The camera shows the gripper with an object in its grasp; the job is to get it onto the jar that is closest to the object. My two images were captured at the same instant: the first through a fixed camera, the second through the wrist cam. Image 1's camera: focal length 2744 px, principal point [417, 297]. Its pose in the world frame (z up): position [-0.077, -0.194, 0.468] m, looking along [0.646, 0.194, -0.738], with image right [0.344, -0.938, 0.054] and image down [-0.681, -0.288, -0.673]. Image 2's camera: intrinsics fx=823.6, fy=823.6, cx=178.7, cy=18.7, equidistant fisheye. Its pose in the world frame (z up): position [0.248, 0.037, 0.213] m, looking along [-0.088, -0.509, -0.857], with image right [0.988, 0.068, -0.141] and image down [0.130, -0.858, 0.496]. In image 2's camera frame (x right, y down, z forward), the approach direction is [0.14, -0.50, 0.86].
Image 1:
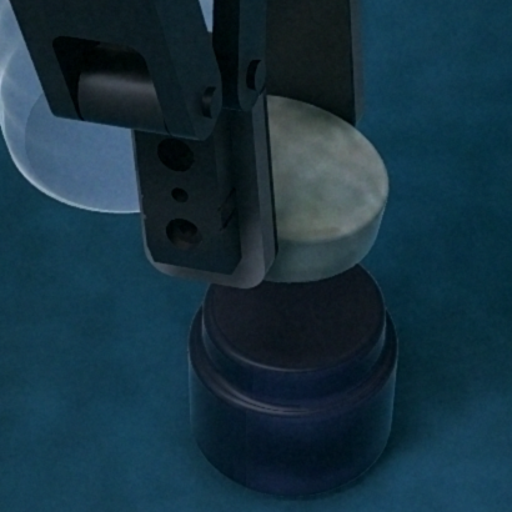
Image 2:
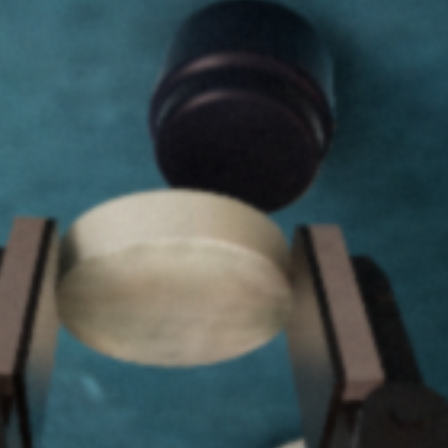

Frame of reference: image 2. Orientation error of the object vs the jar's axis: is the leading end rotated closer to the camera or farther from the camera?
Closer
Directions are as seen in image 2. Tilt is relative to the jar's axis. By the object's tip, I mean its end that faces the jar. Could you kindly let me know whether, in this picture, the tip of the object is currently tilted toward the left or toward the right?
The tip is tilted toward the left.
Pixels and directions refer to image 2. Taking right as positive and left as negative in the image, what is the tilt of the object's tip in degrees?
-9°
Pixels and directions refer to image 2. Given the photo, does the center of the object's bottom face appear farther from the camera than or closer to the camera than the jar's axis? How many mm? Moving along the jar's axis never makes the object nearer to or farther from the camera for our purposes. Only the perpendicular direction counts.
Closer, 2.3 mm
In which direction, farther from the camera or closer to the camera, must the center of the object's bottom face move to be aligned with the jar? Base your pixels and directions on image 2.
Farther
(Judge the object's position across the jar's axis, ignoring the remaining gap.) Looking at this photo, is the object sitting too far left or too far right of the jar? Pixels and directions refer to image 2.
It's sitting too far left.
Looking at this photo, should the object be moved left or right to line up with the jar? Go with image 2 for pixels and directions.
It should be moved right.
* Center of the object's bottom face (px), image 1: [268, 208]
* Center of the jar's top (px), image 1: [294, 303]
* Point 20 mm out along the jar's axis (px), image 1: [296, 230]
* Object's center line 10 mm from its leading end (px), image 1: [278, 165]
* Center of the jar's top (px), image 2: [236, 160]
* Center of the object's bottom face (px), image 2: [174, 262]
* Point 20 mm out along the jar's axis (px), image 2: [226, 228]
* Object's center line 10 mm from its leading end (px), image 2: [174, 310]
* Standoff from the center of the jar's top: 32.6 mm
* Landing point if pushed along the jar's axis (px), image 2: [197, 145]
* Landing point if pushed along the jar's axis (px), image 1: [265, 329]
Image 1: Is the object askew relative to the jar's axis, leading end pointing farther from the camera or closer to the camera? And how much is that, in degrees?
Closer, 6 deg
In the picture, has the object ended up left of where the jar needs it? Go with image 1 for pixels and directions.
Yes
